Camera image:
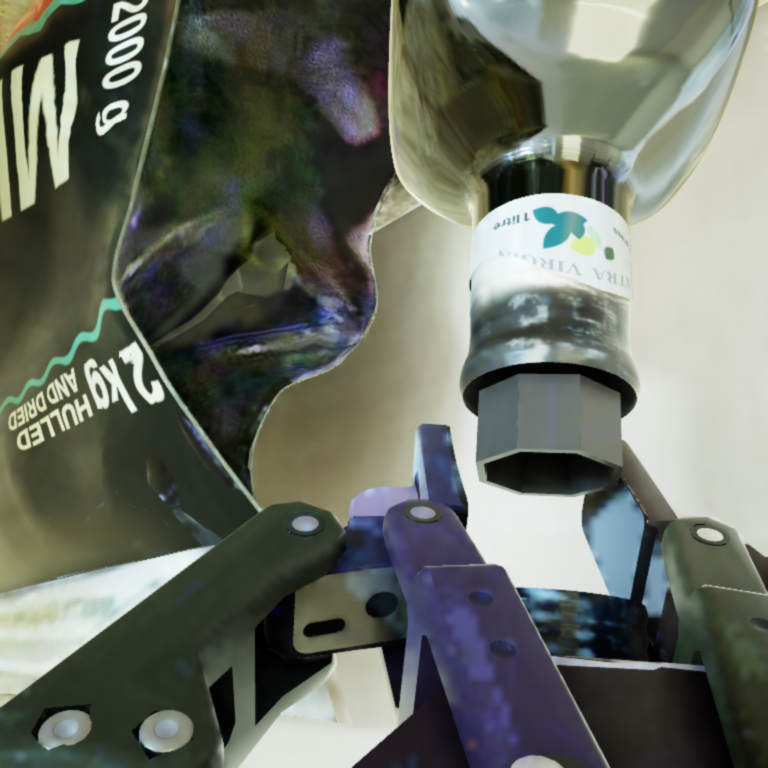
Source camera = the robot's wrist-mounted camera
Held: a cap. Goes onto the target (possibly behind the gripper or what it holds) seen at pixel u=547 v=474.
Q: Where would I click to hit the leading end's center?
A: (546, 601)
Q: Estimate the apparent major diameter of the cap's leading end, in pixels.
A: 197
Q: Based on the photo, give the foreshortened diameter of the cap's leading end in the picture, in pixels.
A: 25
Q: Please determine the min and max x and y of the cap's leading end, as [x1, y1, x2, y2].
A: [451, 586, 647, 614]
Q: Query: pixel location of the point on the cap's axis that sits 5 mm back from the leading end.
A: (546, 632)
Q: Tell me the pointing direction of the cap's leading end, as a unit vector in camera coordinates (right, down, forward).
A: [0.09, -0.93, 0.36]
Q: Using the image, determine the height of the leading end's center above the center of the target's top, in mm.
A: 22
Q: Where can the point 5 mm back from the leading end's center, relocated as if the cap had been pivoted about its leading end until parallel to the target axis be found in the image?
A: (546, 632)
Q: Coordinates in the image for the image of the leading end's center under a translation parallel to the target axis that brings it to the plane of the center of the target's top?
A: (548, 476)
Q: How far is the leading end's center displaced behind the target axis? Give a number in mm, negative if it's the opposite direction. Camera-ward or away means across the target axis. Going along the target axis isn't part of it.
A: 1
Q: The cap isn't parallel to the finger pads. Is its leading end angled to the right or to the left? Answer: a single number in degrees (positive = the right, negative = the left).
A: 1
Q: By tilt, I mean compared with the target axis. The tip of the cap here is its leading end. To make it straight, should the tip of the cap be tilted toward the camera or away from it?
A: The tip should be tilted 4° away from the camera.
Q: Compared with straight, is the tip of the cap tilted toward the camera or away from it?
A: The tip is tilted 4° toward the camera.
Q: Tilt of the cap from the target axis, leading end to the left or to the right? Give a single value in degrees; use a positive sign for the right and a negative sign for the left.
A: 0
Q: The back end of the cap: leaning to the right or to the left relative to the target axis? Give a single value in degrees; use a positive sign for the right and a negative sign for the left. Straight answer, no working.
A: 0
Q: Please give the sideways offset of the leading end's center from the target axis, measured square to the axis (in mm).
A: 1
